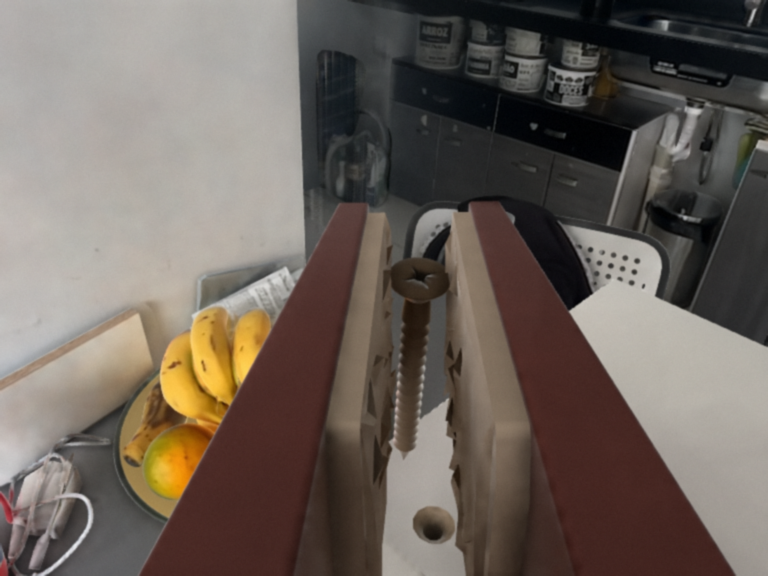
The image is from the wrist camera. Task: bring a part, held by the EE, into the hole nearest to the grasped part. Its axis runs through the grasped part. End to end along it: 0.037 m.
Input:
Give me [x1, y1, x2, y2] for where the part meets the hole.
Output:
[250, 236, 590, 576]
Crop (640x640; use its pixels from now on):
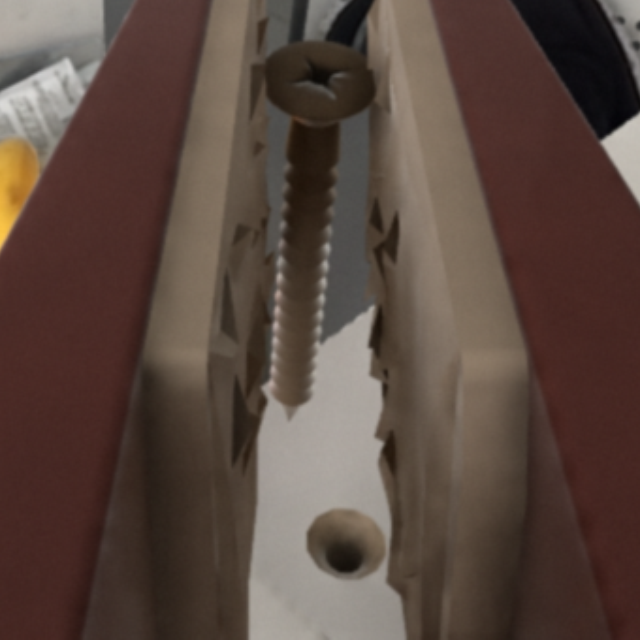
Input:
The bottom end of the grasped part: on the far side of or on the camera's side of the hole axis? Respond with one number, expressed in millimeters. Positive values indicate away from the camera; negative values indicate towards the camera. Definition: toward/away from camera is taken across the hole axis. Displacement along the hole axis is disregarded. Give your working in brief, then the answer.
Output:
Bottom at (289, 422), hole at (346, 543)
Gap along the axis ≈ 21.6 mm
Pushed straight in, it lands at (274, 578)
Its miss has a component of 46.6 px towards the camera
Scale that way ≈ 9.49 px/mm
Offset = 46.6 / 9.49 = 4.9 mm
Answer: -4.9
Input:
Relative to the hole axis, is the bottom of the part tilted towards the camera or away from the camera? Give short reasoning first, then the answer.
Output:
Bottom at (289, 422)
30 mm back along its center line: (312, 154)
If it were straight, that would be at (317, 121)
The difference has a component of 30.8 px towards the camera
At about 8.87 px/mm, that's 30.8 / 8.87 = 3.5 mm
Its tail end leans asin(3.5 / 30) = 7° that way, so its bottom points away from the camera
Answer: away
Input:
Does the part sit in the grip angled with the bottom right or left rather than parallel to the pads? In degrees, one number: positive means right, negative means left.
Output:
-4
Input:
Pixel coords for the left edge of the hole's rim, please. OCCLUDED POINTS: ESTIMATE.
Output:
(312, 537)
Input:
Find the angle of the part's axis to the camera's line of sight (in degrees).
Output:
34°
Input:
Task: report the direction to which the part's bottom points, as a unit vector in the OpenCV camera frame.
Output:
[-0.03, 0.76, 0.65]
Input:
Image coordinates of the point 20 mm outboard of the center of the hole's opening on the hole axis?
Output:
(367, 400)
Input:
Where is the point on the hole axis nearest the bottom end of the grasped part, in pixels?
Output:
(369, 387)
